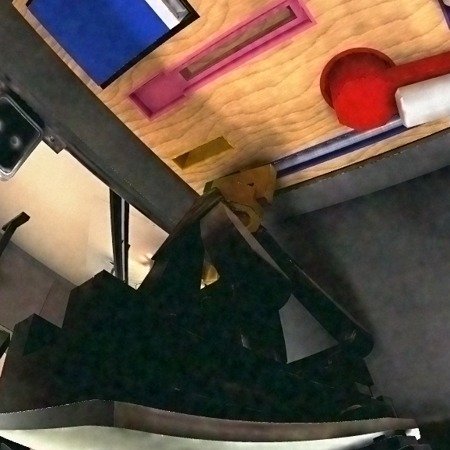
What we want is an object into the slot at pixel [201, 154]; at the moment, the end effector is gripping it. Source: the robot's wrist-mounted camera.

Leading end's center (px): [244, 176]
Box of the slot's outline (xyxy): [171, 136, 233, 169]
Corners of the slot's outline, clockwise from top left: [171, 159], [222, 136], [233, 148], [182, 169]
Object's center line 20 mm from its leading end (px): [236, 205]
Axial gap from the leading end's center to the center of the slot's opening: 9.9 mm
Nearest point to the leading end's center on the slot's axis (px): [196, 167]
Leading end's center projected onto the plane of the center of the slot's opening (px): [247, 162]
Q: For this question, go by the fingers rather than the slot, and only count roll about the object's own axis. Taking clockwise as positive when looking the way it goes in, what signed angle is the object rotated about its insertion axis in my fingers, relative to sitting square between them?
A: 6°
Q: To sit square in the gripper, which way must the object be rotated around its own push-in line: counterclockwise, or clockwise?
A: It must be rotated counterclockwise, by 6 degrees.
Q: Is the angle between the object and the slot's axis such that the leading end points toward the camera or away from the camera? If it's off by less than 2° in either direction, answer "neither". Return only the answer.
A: neither
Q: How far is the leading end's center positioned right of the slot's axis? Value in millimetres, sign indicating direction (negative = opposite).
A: 25.7
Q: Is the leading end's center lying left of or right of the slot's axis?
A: Right
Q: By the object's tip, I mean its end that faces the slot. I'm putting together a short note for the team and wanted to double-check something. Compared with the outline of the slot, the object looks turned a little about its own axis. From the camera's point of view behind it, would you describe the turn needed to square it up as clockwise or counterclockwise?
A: Counterclockwise
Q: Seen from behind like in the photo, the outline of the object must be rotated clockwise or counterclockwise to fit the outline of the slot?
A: counterclockwise
